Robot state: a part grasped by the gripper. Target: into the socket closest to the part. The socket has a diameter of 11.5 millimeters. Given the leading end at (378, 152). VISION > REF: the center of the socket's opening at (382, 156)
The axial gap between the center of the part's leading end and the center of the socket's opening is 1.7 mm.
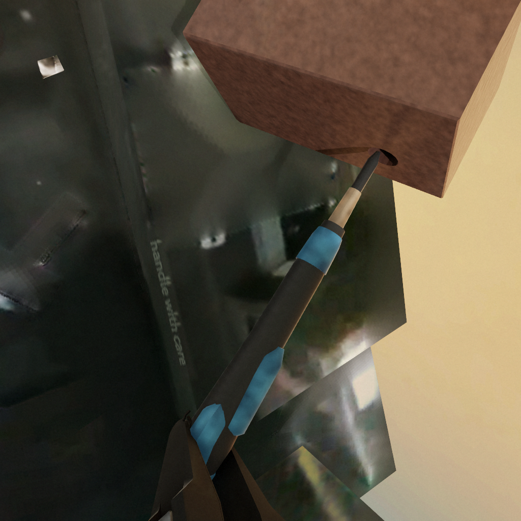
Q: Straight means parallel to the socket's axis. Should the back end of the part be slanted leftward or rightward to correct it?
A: It should be slanted rightward.
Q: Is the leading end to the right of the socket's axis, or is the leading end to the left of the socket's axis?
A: left
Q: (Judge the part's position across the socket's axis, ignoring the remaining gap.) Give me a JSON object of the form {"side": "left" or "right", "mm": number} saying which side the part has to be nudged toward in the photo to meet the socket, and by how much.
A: {"side": "right", "mm": 2.1}
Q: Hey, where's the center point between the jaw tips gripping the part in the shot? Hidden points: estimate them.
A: (197, 428)
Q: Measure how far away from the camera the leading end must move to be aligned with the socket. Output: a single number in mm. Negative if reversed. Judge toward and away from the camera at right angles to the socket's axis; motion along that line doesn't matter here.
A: 6.2
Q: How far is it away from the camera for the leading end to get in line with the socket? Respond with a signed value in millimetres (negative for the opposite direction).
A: 6.2
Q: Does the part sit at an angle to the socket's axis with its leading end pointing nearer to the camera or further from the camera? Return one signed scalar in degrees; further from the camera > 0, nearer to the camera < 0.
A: 1
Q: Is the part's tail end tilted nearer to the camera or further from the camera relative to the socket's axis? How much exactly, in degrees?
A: 1 degree nearer
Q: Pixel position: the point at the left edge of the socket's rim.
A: (367, 149)
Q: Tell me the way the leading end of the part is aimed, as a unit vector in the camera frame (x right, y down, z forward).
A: [0.52, -0.85, 0.09]
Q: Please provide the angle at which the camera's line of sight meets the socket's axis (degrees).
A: 68
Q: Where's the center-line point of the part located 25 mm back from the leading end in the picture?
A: (341, 213)
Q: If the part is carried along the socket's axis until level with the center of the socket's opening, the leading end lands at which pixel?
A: (380, 147)
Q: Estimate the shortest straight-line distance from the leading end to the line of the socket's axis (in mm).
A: 6.6
